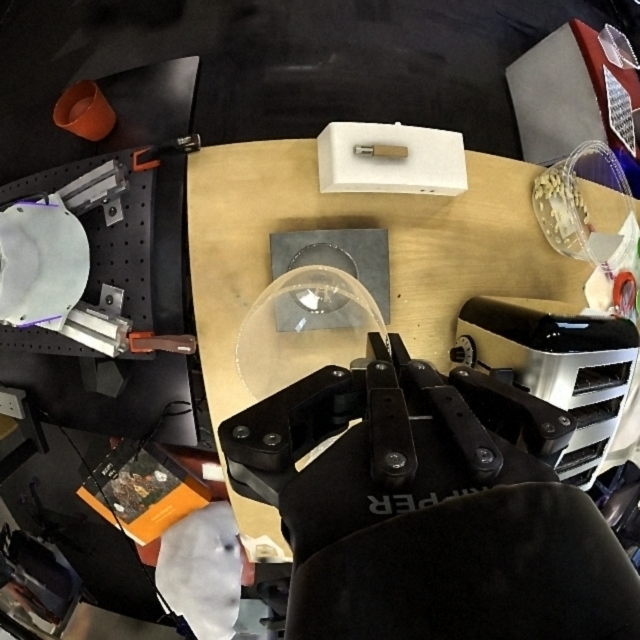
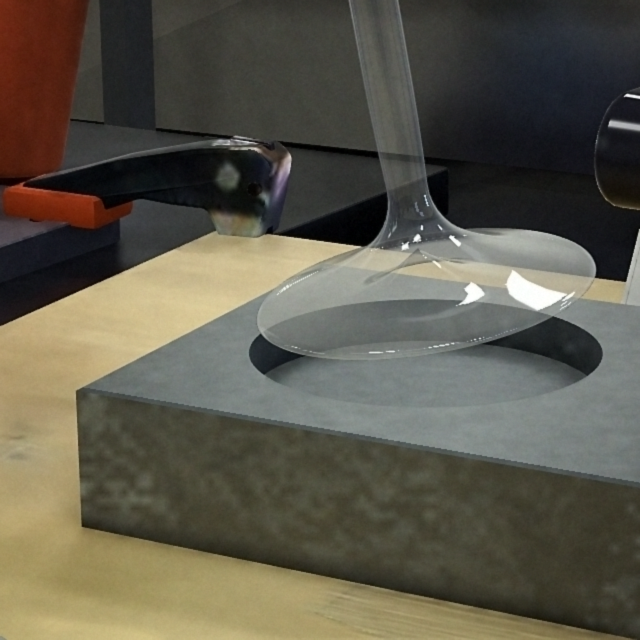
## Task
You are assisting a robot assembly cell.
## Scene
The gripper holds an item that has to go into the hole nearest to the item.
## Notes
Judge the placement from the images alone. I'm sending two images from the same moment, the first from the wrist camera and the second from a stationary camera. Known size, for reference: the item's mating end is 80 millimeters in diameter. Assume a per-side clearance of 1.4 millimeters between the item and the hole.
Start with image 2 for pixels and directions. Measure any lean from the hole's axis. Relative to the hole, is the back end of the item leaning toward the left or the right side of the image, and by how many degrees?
Toward the left side, 9 degrees

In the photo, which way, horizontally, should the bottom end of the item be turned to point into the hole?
Left

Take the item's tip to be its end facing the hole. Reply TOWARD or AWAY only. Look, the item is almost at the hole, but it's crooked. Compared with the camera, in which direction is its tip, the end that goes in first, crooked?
AWAY

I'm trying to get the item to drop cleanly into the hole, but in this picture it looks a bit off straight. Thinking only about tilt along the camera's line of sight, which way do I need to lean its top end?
Away from the camera

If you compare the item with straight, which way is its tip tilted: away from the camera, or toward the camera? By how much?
Away from the camera, 3 degrees
